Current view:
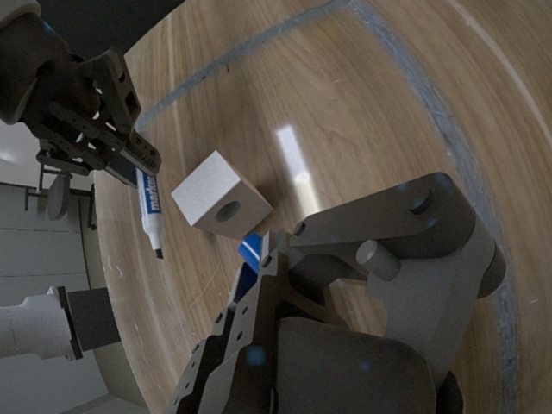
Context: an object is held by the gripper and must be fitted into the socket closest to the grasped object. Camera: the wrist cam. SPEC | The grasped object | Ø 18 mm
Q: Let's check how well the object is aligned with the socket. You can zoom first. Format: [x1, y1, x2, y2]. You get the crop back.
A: [150, 170, 280, 300]
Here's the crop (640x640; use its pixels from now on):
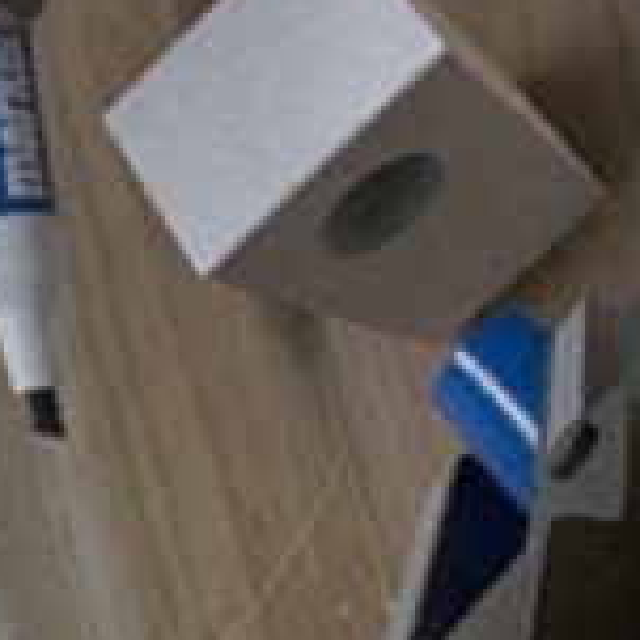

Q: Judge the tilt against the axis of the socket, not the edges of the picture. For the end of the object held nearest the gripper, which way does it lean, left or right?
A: right

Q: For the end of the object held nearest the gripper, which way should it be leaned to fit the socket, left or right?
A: left

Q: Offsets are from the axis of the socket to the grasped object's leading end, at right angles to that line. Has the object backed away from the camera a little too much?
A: No

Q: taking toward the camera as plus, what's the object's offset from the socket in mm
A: +13.4 mm

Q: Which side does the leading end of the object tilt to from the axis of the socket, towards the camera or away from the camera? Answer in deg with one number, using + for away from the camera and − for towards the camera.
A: 0

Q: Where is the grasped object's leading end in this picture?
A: (480, 354)

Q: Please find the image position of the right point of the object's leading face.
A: (528, 307)

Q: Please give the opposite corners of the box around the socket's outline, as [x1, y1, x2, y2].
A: [319, 151, 446, 258]

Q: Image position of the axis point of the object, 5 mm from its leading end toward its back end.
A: (510, 384)

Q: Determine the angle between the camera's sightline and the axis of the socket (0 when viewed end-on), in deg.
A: 64°

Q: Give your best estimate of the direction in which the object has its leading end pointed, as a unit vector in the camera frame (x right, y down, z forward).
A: [-0.71, -0.63, 0.32]

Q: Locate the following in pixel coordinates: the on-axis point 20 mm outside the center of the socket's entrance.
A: (472, 320)

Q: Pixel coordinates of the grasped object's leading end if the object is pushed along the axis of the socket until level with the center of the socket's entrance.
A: (344, 176)

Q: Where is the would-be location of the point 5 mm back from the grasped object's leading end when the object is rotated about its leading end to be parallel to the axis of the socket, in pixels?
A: (506, 388)
